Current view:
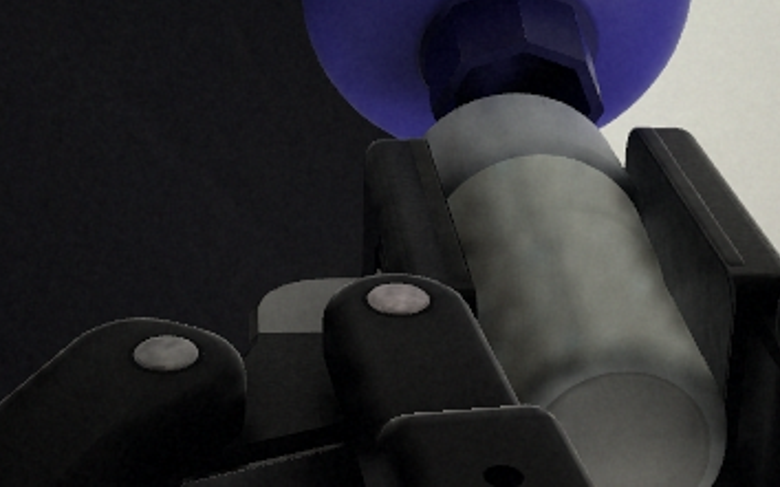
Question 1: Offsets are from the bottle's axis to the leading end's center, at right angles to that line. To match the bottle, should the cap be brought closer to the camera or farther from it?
Closer
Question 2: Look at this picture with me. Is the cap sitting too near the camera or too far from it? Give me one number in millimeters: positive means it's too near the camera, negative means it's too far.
-3.5 mm
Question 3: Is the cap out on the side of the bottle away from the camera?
Yes
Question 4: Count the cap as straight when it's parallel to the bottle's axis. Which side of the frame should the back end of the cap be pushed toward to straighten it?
Left
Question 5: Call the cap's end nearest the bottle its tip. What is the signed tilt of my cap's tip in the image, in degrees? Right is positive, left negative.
-6°
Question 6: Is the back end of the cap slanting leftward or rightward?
It slants rightward.
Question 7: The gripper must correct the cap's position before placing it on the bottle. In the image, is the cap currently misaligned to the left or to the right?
To the left
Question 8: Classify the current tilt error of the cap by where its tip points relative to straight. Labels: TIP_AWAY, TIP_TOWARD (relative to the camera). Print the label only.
TIP_AWAY
